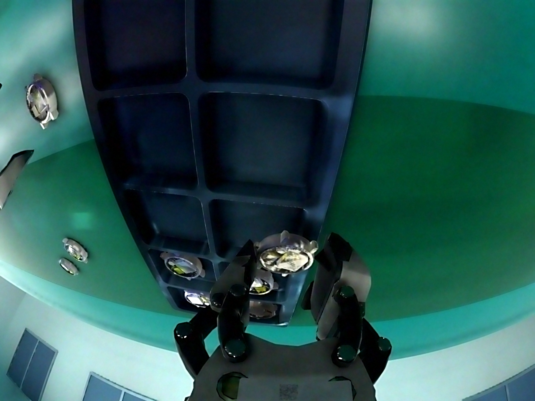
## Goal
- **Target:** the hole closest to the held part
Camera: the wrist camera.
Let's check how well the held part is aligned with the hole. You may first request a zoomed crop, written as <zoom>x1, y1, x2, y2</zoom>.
<zoom>150, 50, 470, 370</zoom>
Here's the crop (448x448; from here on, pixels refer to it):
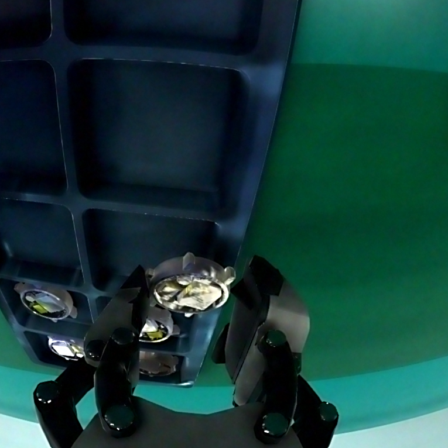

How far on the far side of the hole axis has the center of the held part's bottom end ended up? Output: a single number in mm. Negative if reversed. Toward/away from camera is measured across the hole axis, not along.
-3.1

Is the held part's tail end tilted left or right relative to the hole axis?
right

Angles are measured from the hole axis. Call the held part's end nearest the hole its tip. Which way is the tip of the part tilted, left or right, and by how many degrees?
Left, 2 degrees

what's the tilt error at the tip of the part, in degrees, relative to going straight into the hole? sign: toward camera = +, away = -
+5°

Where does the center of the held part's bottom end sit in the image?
(190, 277)

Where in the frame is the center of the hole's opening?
(149, 261)

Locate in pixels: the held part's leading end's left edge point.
(151, 274)

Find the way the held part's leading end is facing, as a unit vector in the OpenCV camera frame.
[0.08, -0.70, 0.71]

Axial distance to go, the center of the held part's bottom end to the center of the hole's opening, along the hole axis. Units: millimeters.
9.8 mm

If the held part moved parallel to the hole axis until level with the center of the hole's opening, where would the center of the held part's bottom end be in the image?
(190, 262)

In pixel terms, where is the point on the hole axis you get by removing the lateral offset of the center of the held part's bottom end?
(146, 276)
